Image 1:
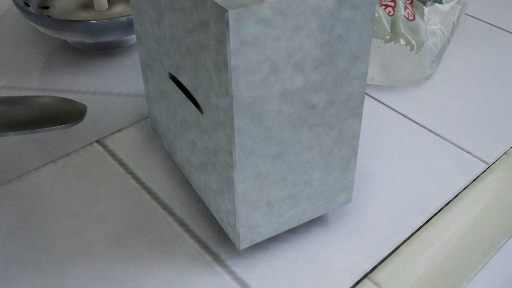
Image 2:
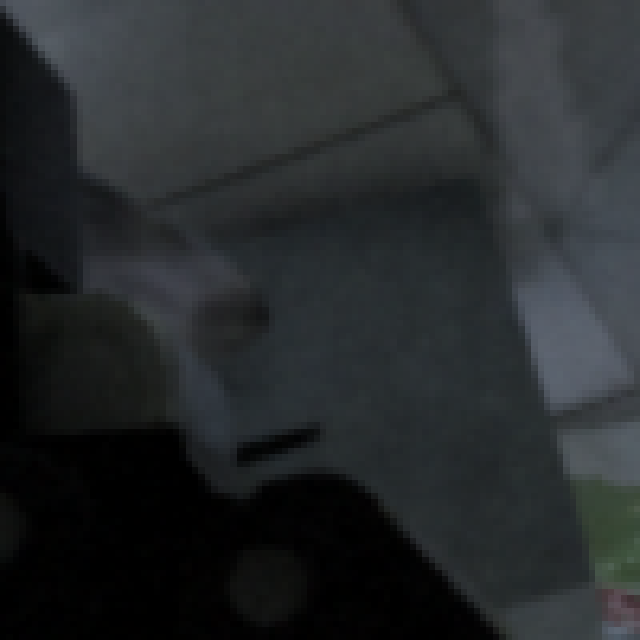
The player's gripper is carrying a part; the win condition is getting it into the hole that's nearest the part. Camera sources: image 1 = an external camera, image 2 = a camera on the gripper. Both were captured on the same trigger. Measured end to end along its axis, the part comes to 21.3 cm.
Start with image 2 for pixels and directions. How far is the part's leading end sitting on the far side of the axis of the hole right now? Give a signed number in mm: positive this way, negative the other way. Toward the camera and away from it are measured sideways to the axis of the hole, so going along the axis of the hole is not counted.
-1.6

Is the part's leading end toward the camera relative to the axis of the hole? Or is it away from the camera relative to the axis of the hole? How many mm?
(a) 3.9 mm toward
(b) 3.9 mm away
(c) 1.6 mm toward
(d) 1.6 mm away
c
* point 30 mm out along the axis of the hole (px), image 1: (85, 117)
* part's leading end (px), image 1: (86, 107)
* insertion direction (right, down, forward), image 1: [0.87, -0.30, 0.39]
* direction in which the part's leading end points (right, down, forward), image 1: [0.81, -0.12, 0.58]
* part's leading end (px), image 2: (220, 357)
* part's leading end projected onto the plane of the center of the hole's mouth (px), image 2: (266, 451)
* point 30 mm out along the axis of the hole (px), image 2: (183, 358)
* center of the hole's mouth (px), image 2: (235, 456)
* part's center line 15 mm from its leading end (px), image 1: (30, 112)
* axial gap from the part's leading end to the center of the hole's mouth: 28.5 mm

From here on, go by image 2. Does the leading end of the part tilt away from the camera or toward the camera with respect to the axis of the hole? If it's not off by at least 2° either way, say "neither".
away

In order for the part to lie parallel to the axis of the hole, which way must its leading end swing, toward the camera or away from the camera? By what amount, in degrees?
toward, 13.1°
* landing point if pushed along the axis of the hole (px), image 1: (178, 82)

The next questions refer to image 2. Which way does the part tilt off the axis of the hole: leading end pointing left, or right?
right
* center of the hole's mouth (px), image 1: (184, 90)

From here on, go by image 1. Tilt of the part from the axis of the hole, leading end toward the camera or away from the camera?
away
